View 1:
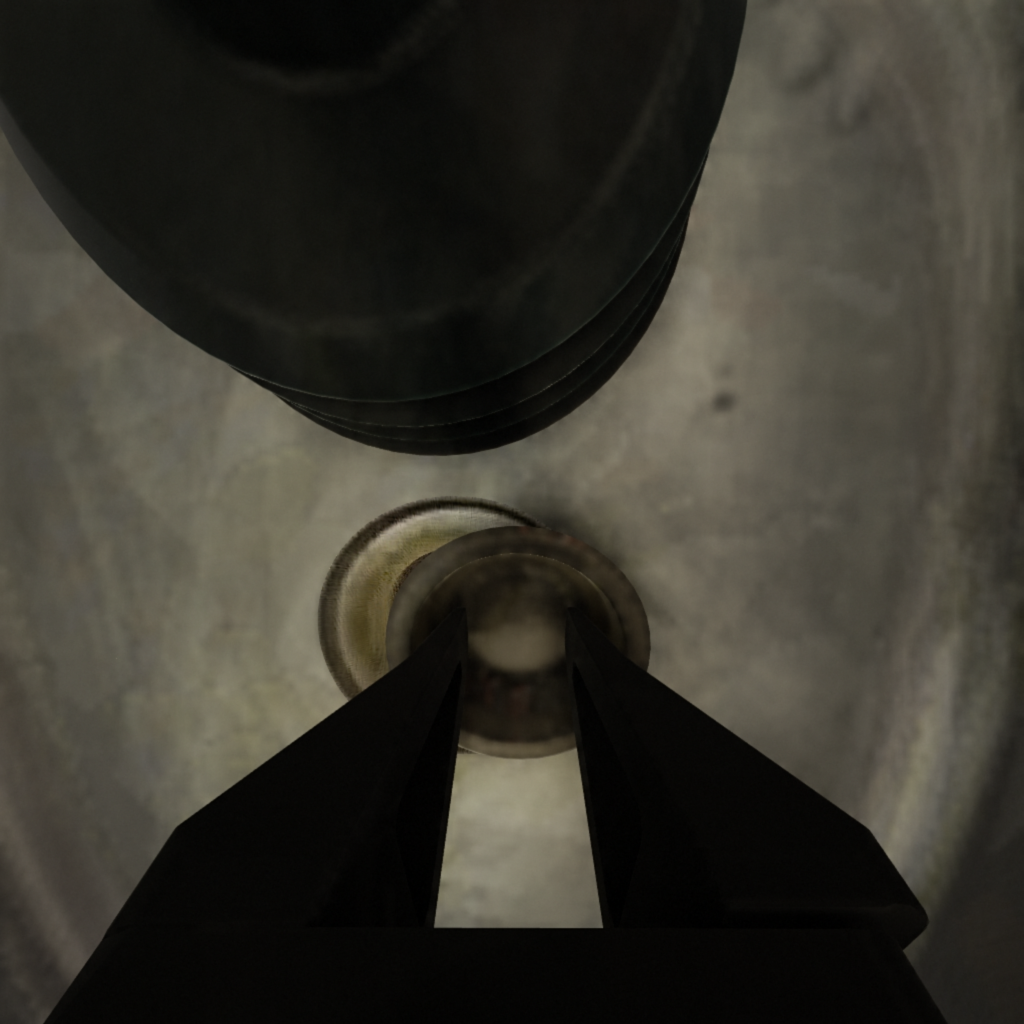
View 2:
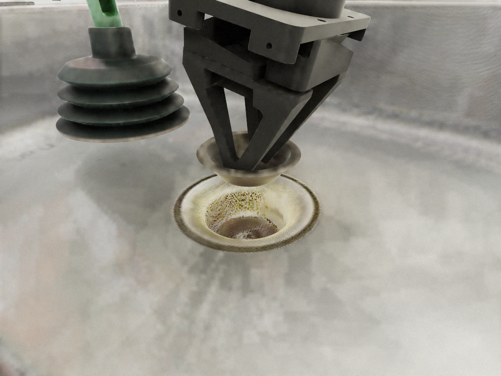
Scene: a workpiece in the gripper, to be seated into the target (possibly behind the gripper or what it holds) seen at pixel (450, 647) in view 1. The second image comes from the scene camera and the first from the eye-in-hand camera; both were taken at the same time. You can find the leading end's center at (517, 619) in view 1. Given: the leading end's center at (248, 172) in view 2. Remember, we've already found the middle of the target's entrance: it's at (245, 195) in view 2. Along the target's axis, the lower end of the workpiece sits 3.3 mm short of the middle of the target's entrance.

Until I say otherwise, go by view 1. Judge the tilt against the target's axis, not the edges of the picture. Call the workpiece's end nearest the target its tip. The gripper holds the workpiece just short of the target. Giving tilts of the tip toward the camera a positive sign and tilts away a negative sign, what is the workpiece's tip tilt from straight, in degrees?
+1.9°
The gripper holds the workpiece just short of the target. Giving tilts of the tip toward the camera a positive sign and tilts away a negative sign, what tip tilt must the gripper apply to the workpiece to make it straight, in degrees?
-1.9°
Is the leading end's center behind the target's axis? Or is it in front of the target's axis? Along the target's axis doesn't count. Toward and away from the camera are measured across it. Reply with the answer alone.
in front
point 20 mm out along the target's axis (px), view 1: (437, 688)
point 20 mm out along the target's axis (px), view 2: (245, 167)
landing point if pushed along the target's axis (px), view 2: (248, 176)
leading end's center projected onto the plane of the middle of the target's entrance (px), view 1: (517, 614)
